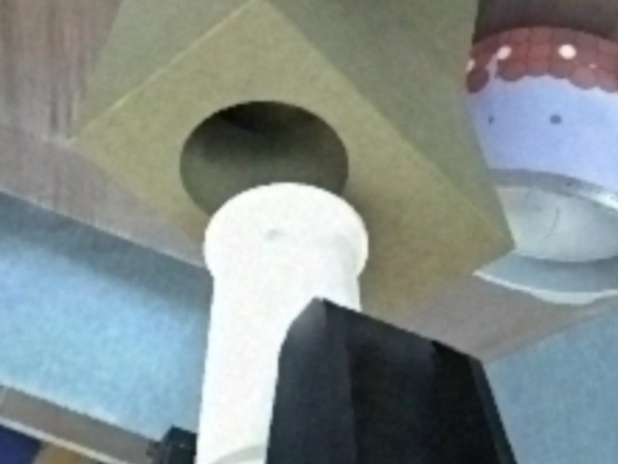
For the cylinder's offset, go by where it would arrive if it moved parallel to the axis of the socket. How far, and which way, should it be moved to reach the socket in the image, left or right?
4.3 mm left
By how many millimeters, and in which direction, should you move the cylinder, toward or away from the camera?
14.1 mm toward the camera
